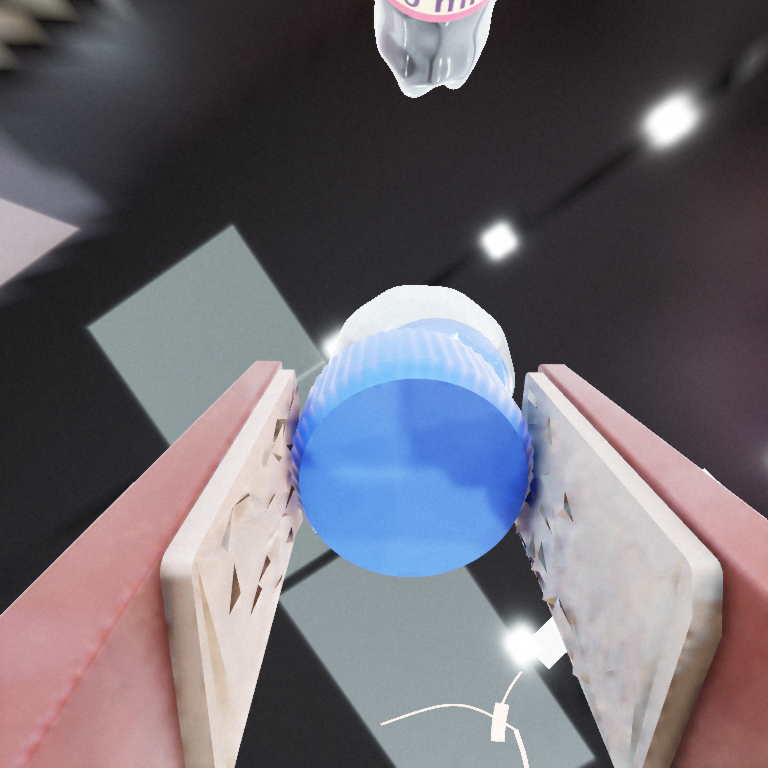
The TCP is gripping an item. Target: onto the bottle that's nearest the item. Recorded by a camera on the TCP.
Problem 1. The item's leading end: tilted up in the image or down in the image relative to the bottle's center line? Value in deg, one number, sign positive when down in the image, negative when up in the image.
-17
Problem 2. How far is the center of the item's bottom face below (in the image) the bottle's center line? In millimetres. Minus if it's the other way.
+2.3
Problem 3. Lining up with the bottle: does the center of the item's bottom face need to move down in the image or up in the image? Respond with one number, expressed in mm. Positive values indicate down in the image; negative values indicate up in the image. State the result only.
-2.3
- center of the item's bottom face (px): [406, 427]
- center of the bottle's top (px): [442, 400]
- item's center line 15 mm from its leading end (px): [413, 481]
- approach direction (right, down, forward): [0.02, -0.07, 1.00]
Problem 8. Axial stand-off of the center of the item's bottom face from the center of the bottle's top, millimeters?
Can't tell exactly from nearly end-on: about 8 to 19 mm. A side view would help.
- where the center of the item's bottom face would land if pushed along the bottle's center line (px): [404, 413]
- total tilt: 17°
